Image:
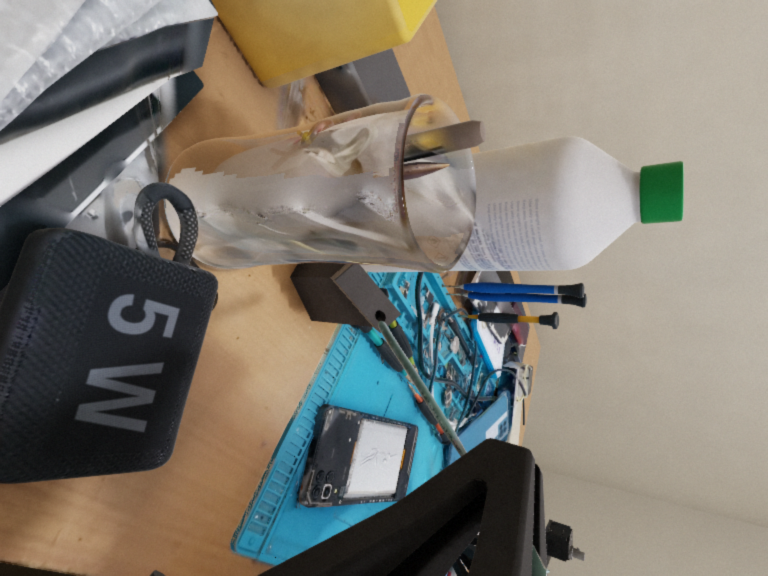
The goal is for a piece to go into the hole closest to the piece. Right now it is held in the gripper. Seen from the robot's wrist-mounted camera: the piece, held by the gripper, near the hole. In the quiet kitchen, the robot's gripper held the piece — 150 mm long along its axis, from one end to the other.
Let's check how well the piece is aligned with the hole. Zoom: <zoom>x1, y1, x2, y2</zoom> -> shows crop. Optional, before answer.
<zoom>340, 280, 440, 380</zoom>
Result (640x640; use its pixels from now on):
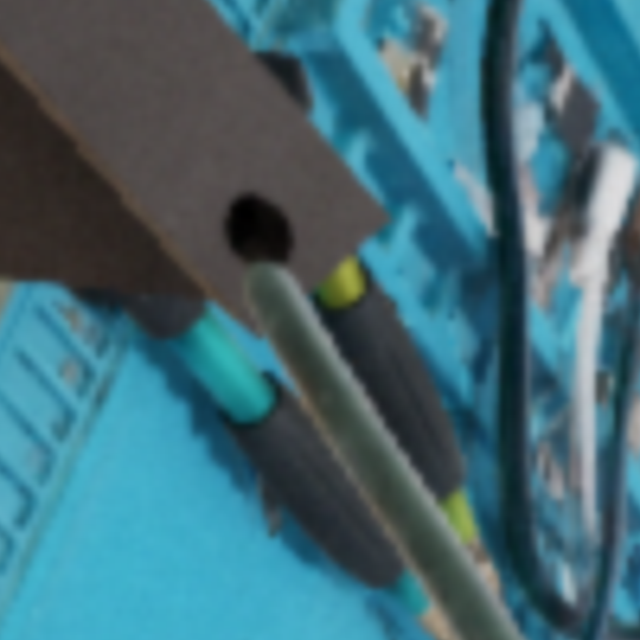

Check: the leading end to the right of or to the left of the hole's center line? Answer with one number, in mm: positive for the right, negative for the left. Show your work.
Leading end at (264, 282), hole at (259, 233)
Gap along the axis ≈ 29.0 mm
Pushed straight in, it lands at (195, 233)
Its miss has a component of 63.3 px to the left
Scale that way ≈ 10.24 px/mm
Offset = 63.3 / 10.24 = 6.2 mm
Final answer: -6.2

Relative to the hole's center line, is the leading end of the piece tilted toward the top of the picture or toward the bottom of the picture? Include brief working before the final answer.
Leading end at (264, 282)
50 mm back along its center line: (445, 577)
If it were straight, that would be at (433, 404)
The difference has a component of 179.5 px toward the bottom of the picture
At about 14.71 px/mm, that's 179.5 / 14.71 = 12.2 mm
Its back end leans asin(12.2 / 50) = 14° that way, so its leading end points toward the top of the picture
Final answer: up

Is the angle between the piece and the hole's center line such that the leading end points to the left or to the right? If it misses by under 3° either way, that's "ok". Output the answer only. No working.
ok

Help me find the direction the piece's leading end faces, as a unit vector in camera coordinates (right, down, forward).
[-0.25, -0.32, 0.91]

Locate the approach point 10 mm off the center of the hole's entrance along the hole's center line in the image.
(283, 248)

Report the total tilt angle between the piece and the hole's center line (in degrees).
14°
